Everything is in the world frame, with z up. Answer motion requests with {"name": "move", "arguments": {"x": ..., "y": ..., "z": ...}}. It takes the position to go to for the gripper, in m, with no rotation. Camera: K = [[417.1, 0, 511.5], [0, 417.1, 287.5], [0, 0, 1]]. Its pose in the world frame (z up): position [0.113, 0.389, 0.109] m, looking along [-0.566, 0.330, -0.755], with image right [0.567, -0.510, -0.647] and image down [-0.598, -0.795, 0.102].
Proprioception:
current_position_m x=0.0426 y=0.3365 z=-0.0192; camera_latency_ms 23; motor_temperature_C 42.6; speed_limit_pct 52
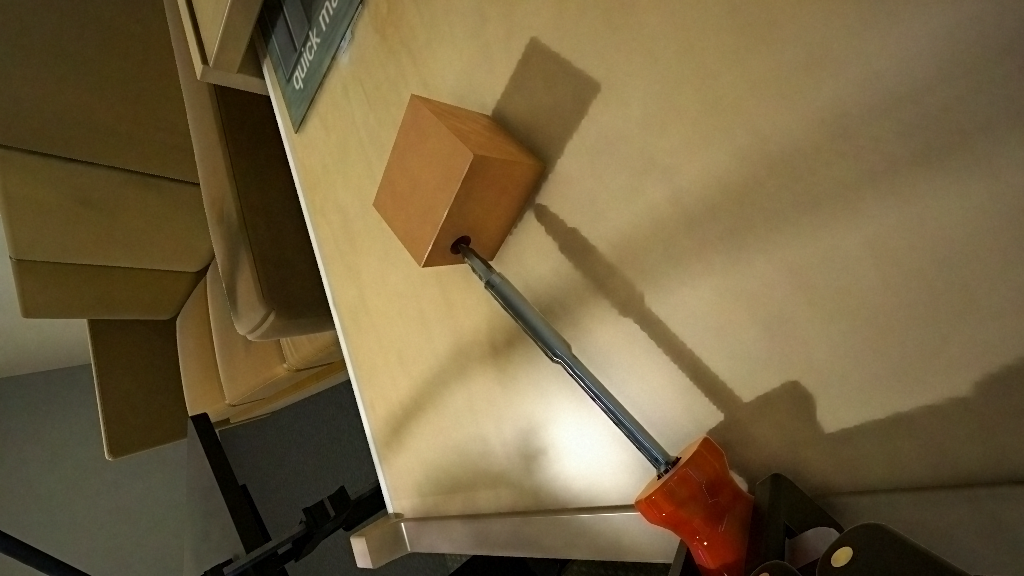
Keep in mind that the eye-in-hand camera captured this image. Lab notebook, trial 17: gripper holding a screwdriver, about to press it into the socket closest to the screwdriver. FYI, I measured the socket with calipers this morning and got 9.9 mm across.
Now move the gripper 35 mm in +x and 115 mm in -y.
{"name": "move", "arguments": {"x": 0.0776, "y": 0.2215, "z": -0.0192}}

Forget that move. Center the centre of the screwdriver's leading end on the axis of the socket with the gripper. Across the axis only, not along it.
{"name": "move", "arguments": {"x": 0.0418, "y": 0.3364, "z": -0.0207}}
